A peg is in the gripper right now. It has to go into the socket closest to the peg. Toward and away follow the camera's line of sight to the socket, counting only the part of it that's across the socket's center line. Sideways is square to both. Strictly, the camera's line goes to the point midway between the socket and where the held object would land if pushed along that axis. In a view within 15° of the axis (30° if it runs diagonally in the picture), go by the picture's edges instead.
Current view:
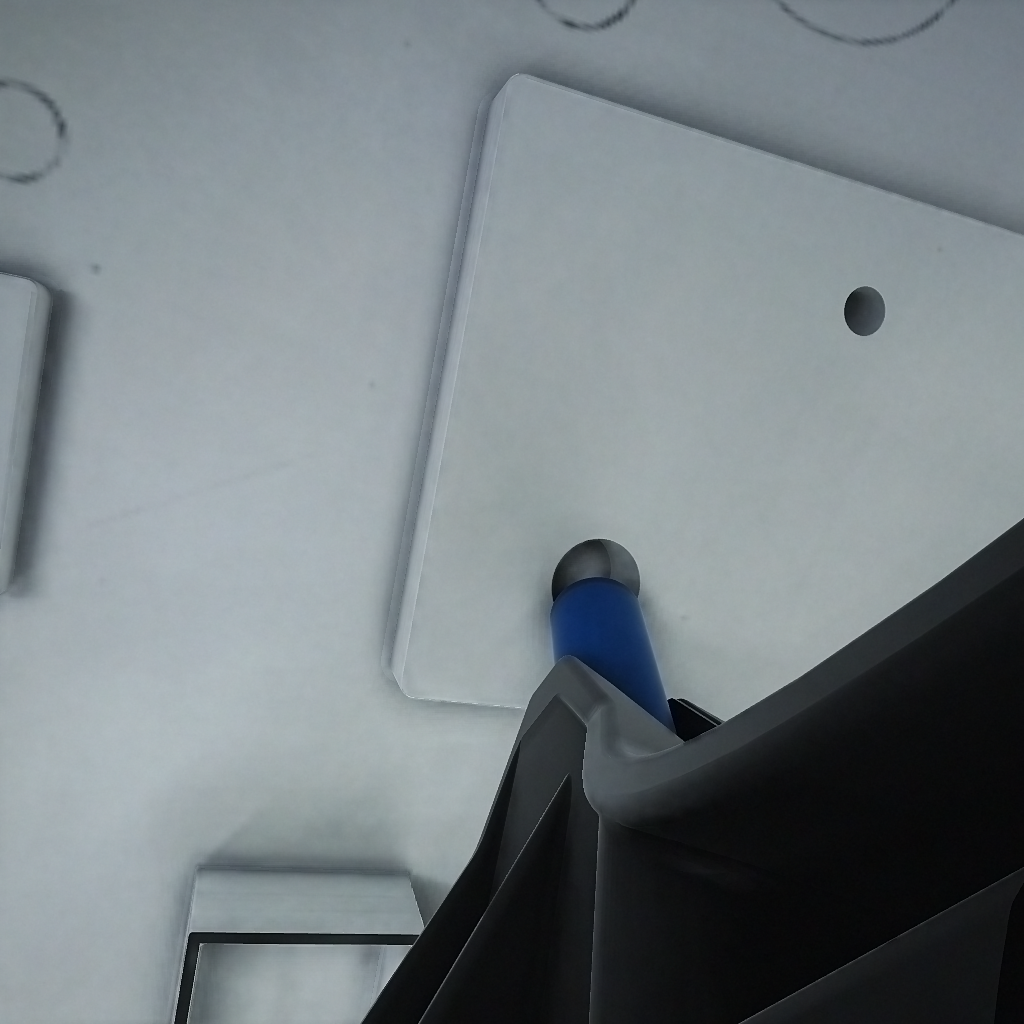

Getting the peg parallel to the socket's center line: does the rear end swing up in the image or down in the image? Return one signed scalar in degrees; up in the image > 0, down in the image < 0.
+22

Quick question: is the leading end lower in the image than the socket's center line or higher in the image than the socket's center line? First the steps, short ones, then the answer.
Leading end at (595,616), socket at (596,585)
Gap along the axis ≈ 4.4 mm
Pushed straight in, it lands at (586,610)
Its miss has a component of 26.8 px down in the image
Scale that way ≈ 5.58 px/mm
Offset = 26.8 / 5.58 = 4.8 mm
Final answer: lower

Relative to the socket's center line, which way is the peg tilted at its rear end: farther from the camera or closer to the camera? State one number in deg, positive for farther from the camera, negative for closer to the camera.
-5
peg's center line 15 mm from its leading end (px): (604,664)
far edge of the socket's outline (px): (633,607)
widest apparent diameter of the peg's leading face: 92 px
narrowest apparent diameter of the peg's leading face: 79 px
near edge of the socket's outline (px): (559,563)
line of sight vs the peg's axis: 31 degrees
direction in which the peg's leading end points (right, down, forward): [0.00, -0.40, 0.92]
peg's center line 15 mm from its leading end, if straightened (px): (630,638)
